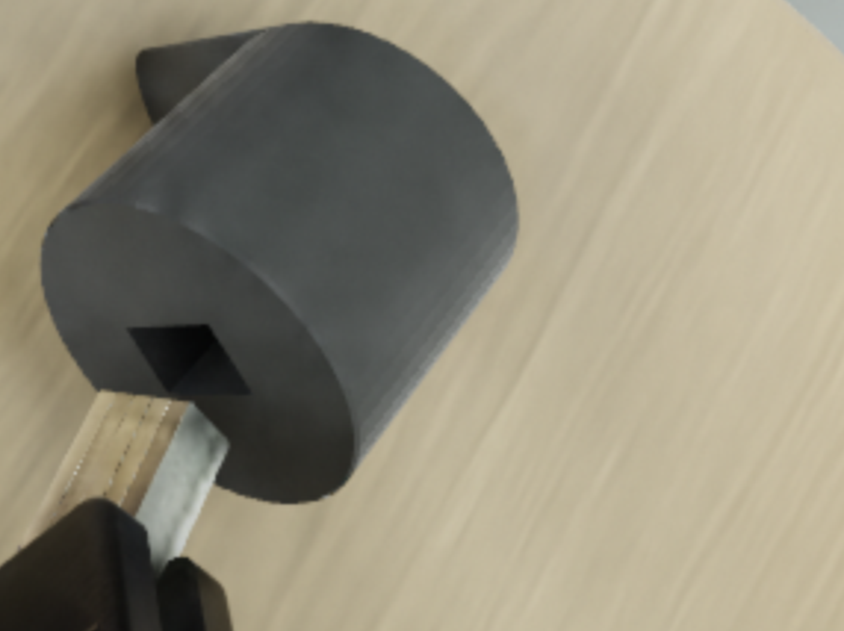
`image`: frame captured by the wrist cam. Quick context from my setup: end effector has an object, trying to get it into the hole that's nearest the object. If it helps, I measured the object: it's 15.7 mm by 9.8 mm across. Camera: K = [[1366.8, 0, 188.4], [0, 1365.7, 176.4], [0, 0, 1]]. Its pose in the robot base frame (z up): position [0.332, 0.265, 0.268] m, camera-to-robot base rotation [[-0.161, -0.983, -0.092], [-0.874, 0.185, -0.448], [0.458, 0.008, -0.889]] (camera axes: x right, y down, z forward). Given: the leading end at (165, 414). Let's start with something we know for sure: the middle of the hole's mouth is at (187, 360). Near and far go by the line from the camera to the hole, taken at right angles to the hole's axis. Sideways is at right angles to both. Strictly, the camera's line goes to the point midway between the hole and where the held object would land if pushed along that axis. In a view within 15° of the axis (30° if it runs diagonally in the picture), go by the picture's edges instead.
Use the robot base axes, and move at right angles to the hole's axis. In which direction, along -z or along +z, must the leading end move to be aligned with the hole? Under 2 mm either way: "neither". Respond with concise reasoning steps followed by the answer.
Move right ≈ -2.5 mm, along [-0.76, -0.48, 0.43]
Move farther from the camera ≈ 0.2 mm, along [-0.50, 0.02, -0.87]
z: -2.5 × 0.43 + 0.2 × -0.87 = -1.2 mm
Final answer: neither

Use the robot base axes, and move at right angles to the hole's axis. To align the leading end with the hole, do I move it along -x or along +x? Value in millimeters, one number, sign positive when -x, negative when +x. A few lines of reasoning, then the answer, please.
Move right ≈ -2.5 mm, along [-0.76, -0.48, 0.43]
Move farther from the camera ≈ 0.2 mm, along [-0.50, 0.02, -0.87]
x: -2.5 × -0.76 + 0.2 × -0.5 = 1.8 mm
Final answer: -1.8

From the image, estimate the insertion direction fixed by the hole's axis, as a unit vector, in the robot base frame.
[0.41, -0.88, -0.26]

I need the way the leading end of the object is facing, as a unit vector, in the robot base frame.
[0.63, -0.72, -0.28]

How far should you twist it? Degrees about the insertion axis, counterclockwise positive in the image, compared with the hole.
+11

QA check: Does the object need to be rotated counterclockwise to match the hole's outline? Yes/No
Yes

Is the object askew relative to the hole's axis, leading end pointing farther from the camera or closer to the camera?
Closer

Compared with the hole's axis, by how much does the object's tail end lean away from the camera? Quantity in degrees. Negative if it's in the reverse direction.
5

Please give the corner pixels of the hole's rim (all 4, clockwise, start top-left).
(125, 327), (210, 324), (253, 395), (167, 393)

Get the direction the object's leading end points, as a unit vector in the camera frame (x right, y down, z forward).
[0.40, -0.76, 0.51]

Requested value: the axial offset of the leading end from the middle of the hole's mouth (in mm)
8.3 mm

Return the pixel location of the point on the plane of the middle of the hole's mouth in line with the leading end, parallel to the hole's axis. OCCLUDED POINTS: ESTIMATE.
(202, 373)
